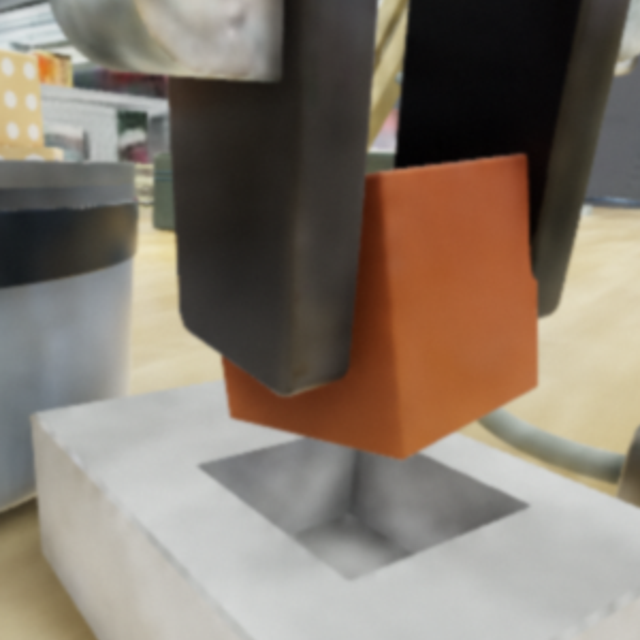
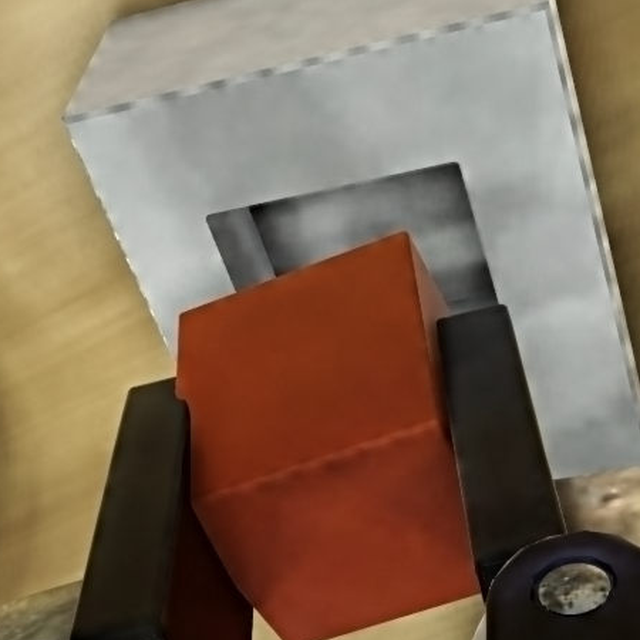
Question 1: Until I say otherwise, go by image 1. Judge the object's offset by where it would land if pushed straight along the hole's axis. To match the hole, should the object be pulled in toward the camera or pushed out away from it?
Pulled in

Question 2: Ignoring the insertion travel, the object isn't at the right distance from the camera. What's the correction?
Bring it closer to the camera.

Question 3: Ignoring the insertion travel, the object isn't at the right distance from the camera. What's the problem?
It's too far from the camera.

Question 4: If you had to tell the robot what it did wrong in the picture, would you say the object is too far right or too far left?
I'd say it's too far right.

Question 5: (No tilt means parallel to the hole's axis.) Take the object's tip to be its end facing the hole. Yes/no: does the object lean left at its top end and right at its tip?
yes

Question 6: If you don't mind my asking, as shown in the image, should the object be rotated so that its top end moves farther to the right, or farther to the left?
Its top end should move 10° farther to the right.
